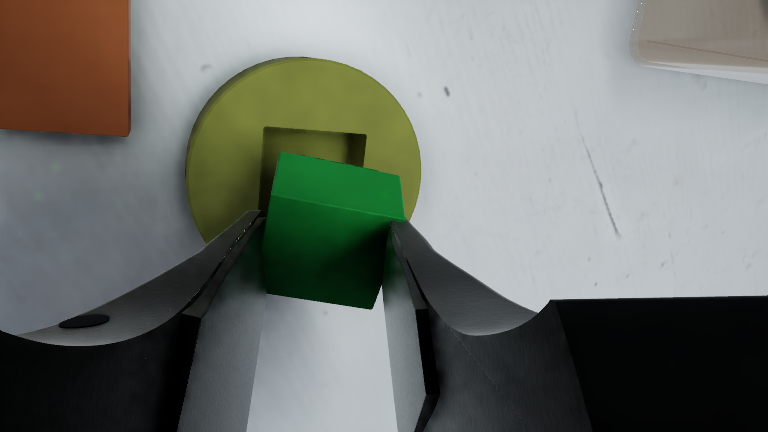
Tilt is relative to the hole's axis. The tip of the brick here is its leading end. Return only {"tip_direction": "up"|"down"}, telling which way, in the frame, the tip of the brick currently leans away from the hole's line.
{"tip_direction": "up"}

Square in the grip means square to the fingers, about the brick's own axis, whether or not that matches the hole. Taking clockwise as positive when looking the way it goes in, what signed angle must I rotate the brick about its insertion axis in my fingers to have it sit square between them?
-13.3°

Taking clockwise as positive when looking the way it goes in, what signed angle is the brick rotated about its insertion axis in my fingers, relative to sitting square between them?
13.3°

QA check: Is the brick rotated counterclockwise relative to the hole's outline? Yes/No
No

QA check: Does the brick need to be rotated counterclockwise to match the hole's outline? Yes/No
Yes

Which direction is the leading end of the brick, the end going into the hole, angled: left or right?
right

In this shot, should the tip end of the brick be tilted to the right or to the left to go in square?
It should be tilted to the left.

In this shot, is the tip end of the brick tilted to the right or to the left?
It's tilted to the right.
